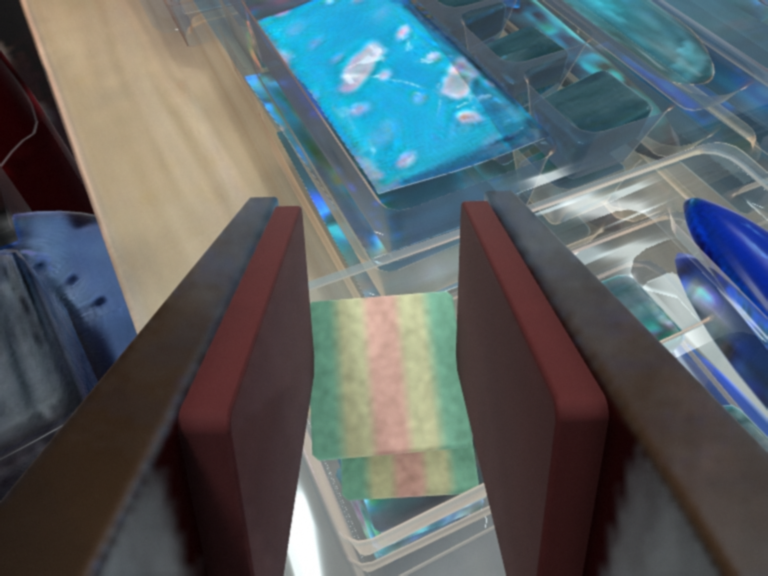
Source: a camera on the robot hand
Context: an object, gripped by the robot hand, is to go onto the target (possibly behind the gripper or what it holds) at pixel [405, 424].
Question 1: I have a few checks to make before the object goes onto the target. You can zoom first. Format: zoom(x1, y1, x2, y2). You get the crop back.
zoom(190, 226, 540, 576)
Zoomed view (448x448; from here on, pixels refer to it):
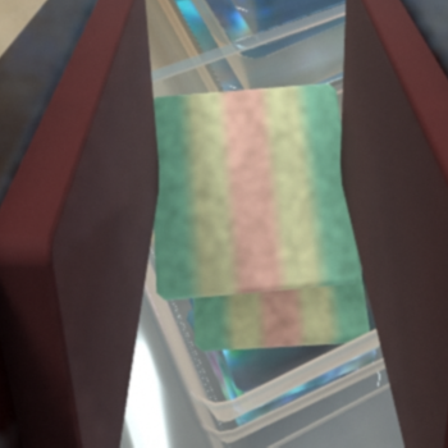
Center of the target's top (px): [276, 253]
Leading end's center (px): [250, 190]
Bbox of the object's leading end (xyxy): [150, 90, 359, 302]
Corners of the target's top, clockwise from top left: [191, 181], [348, 173], [372, 336], [192, 346]
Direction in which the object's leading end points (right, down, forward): [0.00, 0.37, 0.93]
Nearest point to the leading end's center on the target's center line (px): [279, 192]

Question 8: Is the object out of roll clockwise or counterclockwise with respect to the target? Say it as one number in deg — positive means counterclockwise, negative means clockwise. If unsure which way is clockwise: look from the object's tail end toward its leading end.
2

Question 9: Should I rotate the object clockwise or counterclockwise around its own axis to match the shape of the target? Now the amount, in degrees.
Clockwise, 2 degrees

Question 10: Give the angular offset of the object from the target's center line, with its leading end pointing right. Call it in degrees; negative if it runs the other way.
-1

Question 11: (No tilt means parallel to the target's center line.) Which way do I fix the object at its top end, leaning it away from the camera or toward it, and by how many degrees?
Away from the camera, 14°

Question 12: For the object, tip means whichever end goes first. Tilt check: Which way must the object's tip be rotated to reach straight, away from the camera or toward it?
The tip must be rotated 14° toward the camera.

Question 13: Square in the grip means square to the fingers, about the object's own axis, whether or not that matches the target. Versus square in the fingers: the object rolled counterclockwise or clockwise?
Counterclockwise
